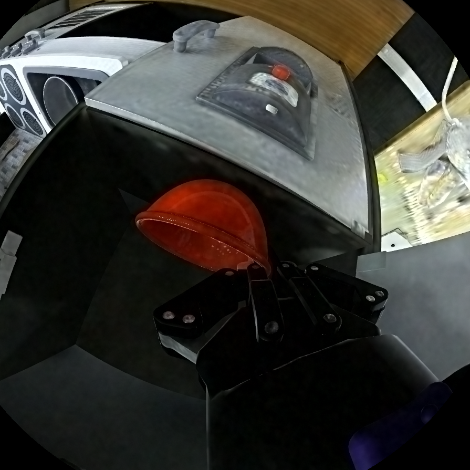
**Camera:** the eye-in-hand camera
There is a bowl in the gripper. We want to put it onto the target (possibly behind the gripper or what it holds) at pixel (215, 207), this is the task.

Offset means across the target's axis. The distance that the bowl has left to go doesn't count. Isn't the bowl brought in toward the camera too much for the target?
Yes
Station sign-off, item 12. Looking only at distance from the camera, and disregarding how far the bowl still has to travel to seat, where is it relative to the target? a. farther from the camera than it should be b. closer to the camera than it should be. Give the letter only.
b
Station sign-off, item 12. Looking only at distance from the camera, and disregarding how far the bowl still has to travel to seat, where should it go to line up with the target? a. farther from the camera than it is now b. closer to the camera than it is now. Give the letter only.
a
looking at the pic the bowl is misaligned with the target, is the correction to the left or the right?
to the left
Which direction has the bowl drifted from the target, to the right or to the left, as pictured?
It has drifted to the right.
